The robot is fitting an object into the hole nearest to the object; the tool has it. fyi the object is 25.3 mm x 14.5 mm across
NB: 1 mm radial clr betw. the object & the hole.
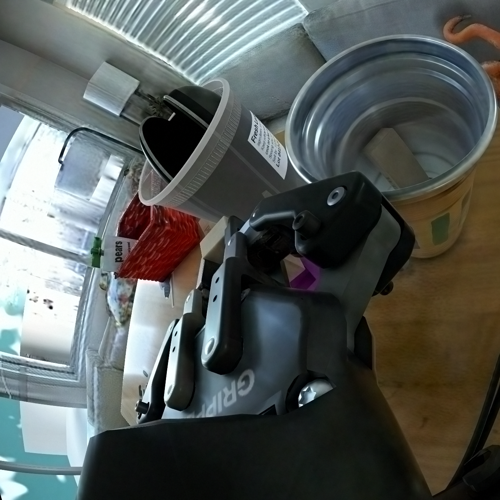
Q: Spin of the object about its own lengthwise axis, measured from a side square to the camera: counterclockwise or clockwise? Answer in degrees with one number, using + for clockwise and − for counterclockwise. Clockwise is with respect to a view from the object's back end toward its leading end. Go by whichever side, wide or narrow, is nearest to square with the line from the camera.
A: 33

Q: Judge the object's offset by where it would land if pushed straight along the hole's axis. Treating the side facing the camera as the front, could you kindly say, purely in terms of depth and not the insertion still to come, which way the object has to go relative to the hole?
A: Toward the front

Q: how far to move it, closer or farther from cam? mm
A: closer, 6.8 mm

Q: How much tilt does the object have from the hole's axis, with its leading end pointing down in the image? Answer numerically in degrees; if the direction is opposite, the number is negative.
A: 2

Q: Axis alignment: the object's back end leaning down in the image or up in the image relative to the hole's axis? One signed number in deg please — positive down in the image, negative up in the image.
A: -2

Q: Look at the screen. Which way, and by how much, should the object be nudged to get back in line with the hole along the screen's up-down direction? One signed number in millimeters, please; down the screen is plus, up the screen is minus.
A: +6.9 mm

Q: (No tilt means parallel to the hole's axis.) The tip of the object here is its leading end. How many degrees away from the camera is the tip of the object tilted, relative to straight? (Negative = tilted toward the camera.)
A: -4°

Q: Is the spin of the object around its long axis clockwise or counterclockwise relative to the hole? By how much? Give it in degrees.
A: 10° clockwise

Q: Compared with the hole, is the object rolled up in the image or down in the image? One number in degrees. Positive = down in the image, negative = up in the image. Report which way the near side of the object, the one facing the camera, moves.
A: 10

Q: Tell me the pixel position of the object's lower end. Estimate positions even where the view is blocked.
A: (290, 272)

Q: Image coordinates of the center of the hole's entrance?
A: (298, 284)

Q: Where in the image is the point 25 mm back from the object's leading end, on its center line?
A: (269, 262)

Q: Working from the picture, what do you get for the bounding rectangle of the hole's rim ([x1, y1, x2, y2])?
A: [282, 265, 316, 304]

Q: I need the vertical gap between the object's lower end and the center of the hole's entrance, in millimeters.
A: 6.9

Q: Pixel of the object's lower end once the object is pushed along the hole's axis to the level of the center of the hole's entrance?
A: (295, 274)
